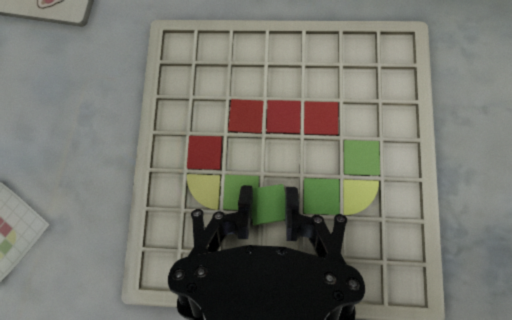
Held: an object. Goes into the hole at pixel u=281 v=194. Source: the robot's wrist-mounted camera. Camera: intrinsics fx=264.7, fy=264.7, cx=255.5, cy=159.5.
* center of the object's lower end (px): (268, 205)
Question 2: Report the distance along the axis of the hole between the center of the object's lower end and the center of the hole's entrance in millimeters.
Can't tell exactly when looking along the axis: roughly 0 to 13 mm. A side view would settle it.
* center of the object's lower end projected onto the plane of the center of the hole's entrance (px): (268, 204)
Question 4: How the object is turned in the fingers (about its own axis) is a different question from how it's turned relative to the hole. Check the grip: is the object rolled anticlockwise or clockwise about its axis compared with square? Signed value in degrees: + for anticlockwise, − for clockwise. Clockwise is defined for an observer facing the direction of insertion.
11
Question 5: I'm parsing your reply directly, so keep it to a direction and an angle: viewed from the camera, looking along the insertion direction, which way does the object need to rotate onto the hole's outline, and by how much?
clockwise 11°
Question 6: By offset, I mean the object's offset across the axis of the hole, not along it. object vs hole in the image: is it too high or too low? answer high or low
low
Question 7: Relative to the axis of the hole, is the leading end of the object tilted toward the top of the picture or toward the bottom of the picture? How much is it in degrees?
Can't tell exactly from this view: somewhere between 6° down and 52° down. I'd look again from closer, or from another side.
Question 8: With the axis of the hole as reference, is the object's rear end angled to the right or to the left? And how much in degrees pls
Hard to tell from this view: somewhere between 31° left and 14° right. I'd look again from closer, or from another side.
